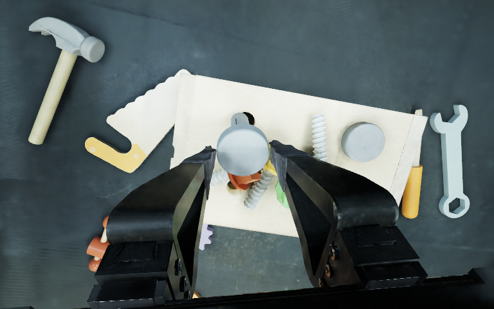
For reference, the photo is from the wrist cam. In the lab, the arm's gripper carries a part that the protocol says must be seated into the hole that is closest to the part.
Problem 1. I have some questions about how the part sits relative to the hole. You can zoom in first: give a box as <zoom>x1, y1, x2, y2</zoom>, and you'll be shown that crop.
<zoom>200, 70, 300, 170</zoom>
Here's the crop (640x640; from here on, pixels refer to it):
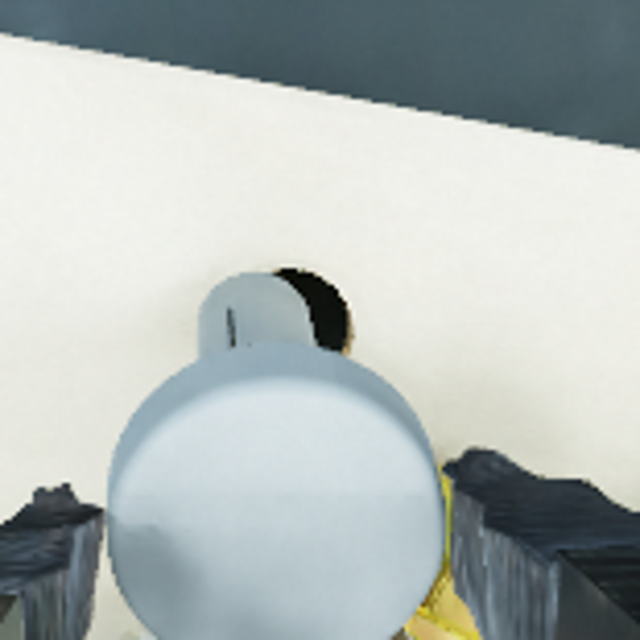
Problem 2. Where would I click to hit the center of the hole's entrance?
(290, 332)
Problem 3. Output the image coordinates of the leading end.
(253, 324)
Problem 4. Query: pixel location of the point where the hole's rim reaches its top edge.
(290, 267)
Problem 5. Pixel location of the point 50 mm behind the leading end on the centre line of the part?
(275, 518)
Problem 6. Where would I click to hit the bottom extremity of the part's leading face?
(252, 376)
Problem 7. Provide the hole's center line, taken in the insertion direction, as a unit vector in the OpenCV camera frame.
[-0.03, -0.22, 0.98]
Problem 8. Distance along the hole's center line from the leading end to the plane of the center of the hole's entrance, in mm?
Hard to tell from nearly end-on: roughly 0 to 16 mm. A look from the side would settle it.
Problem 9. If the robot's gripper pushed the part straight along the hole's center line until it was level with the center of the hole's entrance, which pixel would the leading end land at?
(253, 321)
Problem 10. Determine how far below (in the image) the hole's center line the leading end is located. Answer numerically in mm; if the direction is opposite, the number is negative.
-1.4
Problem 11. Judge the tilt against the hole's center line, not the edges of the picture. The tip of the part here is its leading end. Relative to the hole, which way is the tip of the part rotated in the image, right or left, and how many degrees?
Left, 3 degrees
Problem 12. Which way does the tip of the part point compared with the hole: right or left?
Left
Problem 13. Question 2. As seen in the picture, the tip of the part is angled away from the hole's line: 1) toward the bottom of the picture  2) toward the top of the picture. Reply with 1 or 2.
2
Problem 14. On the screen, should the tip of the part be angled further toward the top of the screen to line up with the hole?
No
